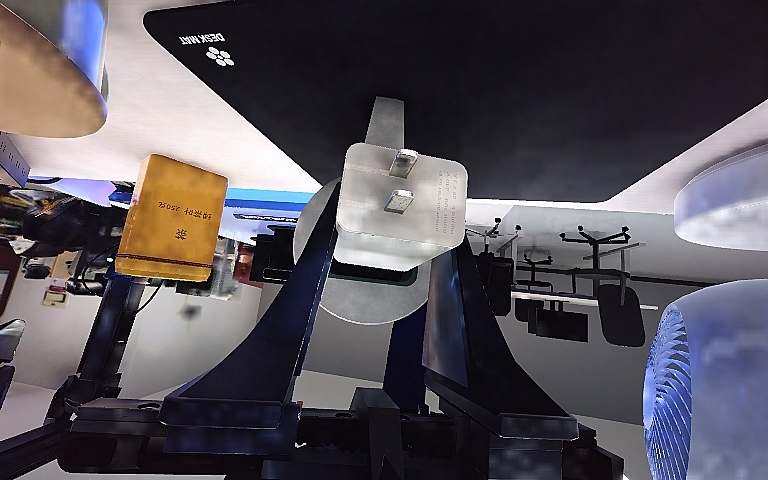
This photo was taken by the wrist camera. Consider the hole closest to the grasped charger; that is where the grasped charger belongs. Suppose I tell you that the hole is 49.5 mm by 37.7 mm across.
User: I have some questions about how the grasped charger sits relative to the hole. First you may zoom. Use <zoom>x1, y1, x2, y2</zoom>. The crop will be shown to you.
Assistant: <zoom>290, 170, 460, 340</zoom>
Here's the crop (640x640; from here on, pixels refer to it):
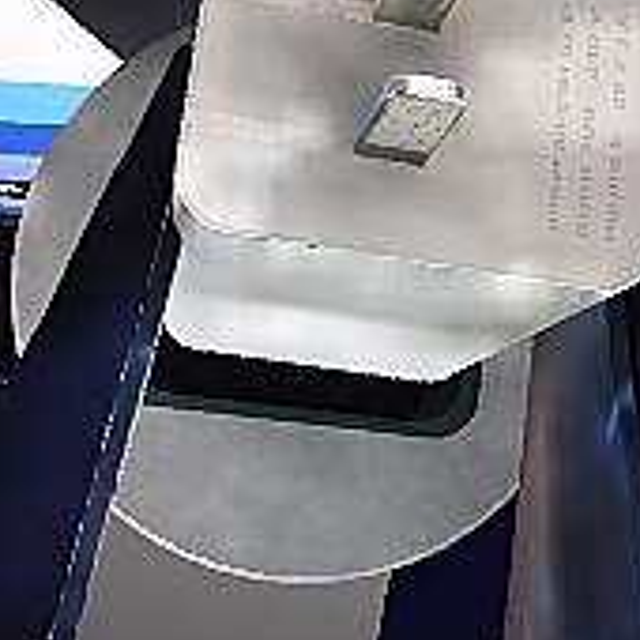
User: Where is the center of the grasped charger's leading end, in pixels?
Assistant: [325, 257]
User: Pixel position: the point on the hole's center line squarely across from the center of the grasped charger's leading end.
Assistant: [315, 274]
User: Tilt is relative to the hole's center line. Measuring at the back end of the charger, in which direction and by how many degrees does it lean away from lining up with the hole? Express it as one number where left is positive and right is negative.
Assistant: -3°
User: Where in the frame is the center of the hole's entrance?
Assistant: [311, 281]
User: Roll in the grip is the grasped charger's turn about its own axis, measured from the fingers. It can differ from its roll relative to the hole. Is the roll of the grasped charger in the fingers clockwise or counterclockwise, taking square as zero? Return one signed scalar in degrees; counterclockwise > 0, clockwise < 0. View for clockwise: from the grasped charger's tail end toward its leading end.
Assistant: 0
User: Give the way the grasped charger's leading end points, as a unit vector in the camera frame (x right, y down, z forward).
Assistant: [-0.17, 0.22, 0.96]
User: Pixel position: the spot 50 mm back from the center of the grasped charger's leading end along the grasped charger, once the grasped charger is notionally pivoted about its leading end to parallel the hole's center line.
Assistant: [371, 178]
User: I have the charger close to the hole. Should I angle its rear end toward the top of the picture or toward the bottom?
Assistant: Bottom
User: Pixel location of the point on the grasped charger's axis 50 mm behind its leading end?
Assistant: [399, 148]
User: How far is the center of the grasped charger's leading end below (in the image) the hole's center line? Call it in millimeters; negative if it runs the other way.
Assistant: -2.4
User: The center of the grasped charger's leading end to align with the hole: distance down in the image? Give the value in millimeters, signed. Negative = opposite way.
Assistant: 2.4
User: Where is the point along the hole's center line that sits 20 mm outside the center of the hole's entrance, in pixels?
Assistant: [323, 260]
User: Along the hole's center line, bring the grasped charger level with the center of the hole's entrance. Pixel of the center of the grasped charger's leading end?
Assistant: [320, 266]
